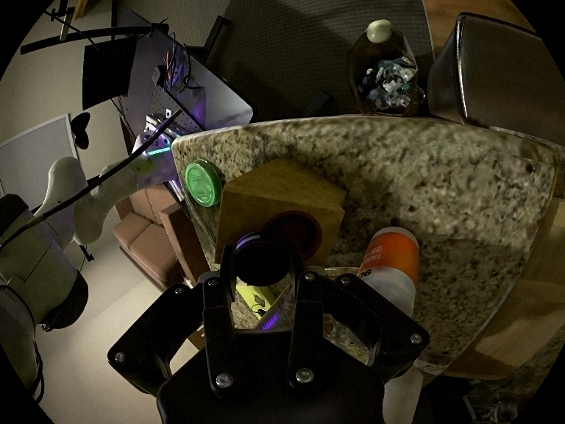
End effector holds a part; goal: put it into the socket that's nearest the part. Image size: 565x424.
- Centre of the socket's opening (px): (291, 239)
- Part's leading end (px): (261, 254)
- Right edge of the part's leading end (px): (287, 250)
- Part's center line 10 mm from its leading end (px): (261, 262)
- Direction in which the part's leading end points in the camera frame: [-0.11, -0.39, 0.91]
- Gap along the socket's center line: 6 mm
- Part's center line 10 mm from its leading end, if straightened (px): (261, 262)
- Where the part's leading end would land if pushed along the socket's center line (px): (260, 249)

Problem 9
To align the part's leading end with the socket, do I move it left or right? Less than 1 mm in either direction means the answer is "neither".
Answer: Right

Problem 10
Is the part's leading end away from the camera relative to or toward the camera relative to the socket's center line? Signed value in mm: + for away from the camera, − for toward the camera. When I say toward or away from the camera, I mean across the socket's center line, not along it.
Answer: 4

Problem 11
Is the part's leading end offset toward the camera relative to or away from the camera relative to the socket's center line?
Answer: Away
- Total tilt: 0°
